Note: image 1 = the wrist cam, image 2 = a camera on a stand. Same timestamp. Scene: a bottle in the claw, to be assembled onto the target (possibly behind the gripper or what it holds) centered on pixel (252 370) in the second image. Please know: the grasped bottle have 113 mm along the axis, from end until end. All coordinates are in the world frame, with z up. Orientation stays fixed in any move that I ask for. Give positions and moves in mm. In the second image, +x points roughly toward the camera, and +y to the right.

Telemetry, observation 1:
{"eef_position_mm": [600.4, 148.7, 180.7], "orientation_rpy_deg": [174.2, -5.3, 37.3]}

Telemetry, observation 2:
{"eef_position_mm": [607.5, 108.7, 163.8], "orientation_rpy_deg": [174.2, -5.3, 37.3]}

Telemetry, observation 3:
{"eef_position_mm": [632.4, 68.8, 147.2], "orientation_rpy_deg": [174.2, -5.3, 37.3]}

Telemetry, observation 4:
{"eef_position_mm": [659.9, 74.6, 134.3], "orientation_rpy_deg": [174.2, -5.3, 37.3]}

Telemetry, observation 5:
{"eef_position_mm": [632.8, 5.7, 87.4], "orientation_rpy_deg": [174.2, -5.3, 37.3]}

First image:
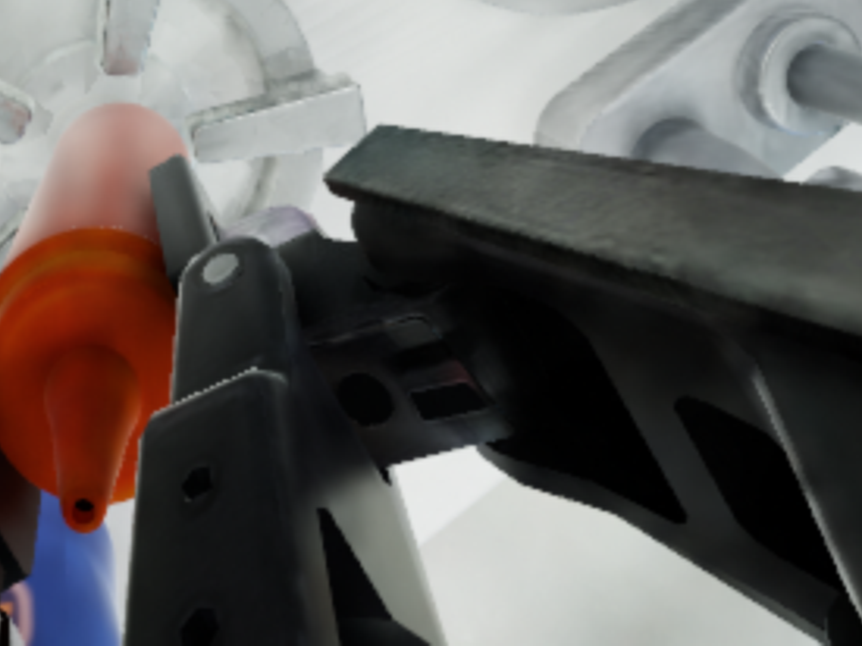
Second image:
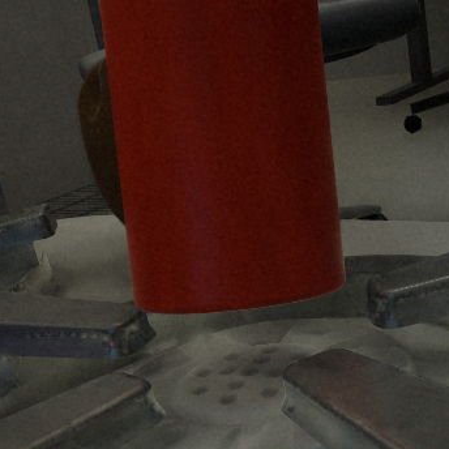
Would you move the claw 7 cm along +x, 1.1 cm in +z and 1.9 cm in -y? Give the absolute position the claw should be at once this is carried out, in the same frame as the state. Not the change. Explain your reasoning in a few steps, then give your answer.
Now at [632.8, 5.7, 87.4]
Move by [70.0, -19.0, 11.0]
x: 632.8 + 70.0 = 702.8
y: 5.7 - 19.0 = -13.3
z: 87.4 + 11.0 = 98.4
Answer: [702.8, -13.3, 98.4]

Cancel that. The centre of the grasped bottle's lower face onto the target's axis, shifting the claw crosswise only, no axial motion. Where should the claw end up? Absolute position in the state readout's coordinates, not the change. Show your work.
Now at [632.8, 5.7, 87.4]
Move by [-3.1, -0.1, 0.0]
x: 632.8 - 3.1 = 629.7
y: 5.7 - 0.1 = 5.6
z: 87.4 + 0.0 = 87.4
Answer: [629.7, 5.6, 87.4]

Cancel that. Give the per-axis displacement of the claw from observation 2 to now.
[25.3, -103.0, -76.4]
